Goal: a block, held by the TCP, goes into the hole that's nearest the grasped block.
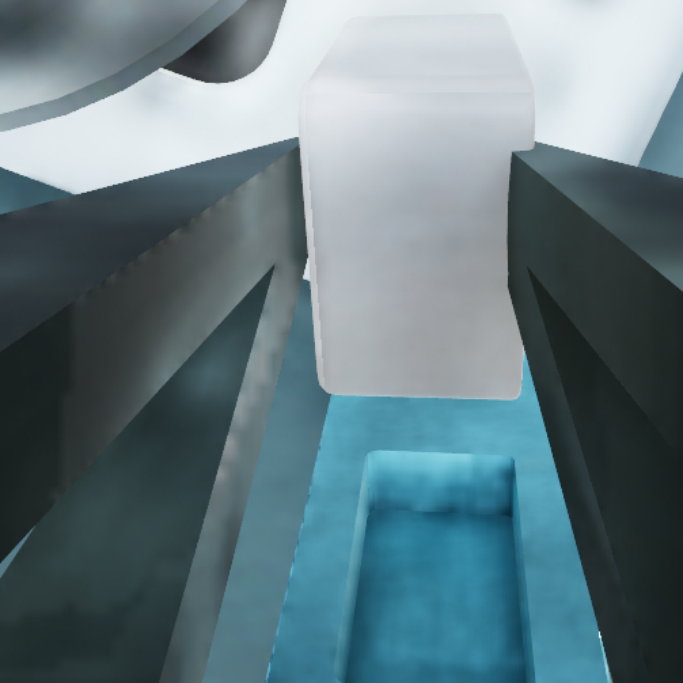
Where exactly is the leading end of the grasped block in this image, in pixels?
[422, 309]
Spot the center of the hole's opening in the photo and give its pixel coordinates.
[436, 552]
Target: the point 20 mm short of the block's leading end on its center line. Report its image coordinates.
[421, 166]
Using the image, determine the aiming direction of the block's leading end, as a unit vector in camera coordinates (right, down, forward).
[0.04, 0.92, 0.39]
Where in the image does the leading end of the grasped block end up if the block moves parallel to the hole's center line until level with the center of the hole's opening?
[424, 549]
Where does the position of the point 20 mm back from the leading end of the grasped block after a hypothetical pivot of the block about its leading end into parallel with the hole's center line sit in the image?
[421, 162]
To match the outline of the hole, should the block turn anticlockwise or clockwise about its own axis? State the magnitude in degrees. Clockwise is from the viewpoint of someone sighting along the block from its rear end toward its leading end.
0.7° clockwise
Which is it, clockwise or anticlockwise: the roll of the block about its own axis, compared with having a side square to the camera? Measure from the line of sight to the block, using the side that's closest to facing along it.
clockwise
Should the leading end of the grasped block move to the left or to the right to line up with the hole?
right
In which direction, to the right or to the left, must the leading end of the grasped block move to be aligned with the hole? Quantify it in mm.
2 mm right
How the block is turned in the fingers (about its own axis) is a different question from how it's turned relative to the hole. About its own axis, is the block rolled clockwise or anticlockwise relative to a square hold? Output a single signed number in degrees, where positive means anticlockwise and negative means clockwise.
-0.6
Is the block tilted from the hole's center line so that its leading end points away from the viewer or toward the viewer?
away
